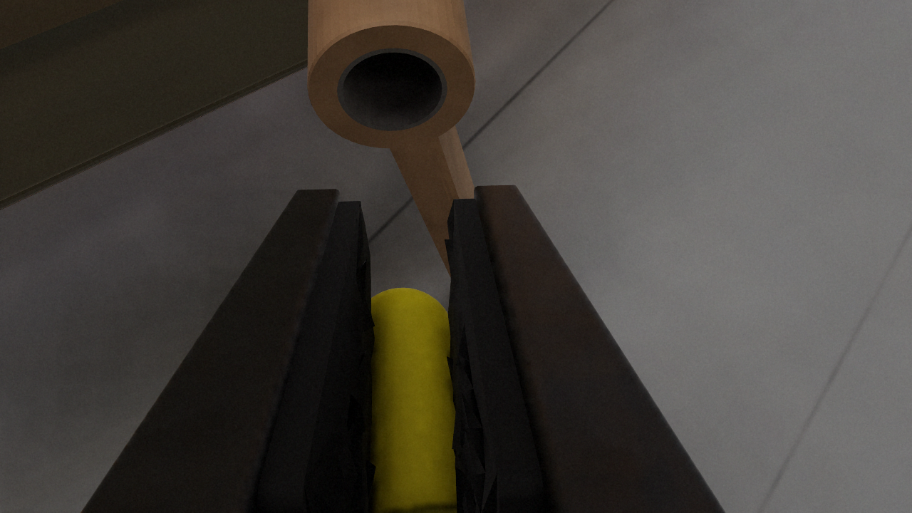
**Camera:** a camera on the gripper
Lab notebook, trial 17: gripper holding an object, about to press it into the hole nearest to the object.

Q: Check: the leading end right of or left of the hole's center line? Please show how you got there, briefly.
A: Leading end at x=398, y=295, hole at x=392, y=91
Gap along the axis ≈ 30.9 mm
Pushed straight in, it lands at x=384, y=90
Its miss has a component of 7.9 px left
Scale that way ≈ 7.91 px/mm
Offset = 7.9 / 7.91 = 1.0 mm
=> left

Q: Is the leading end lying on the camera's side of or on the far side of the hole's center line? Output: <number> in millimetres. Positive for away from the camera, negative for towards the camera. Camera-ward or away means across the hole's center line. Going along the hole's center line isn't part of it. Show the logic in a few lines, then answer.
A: Leading end at x=398, y=295, hole at x=392, y=91
Gap along the axis ≈ 30.9 mm
Pushed straight in, it lands at x=384, y=90
Its miss has a component of 2.0 px towards the camera
Scale that way ≈ 5.87 px/mm
Offset = 2.0 / 5.87 = 0.3 mm
=> -0.3

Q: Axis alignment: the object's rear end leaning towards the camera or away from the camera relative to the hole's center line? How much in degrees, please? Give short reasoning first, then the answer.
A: If it were straight, the object would be seen about 57° from end-on
It's seen about 60° from end-on
Its rear end leans 60 - 57 = 3° away from the camera, so its leading end points towards the camera
=> 3° away

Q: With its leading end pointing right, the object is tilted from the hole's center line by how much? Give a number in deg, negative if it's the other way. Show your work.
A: Leading end at x=398, y=295
20 mm back along its center line: x=416, y=482
If it were straight, that would be at x=410, y=479
The difference has a component of 5.8 px right
At about 10.94 px/mm, that's 5.8 / 10.94 = 0.5 mm
Its rear end leans asin(0.5 / 20) = 1° that way, so its leading end points left
=> -1
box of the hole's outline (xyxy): [342, 52, 441, 127]
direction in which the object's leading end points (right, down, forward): [-0.12, -0.84, 0.53]
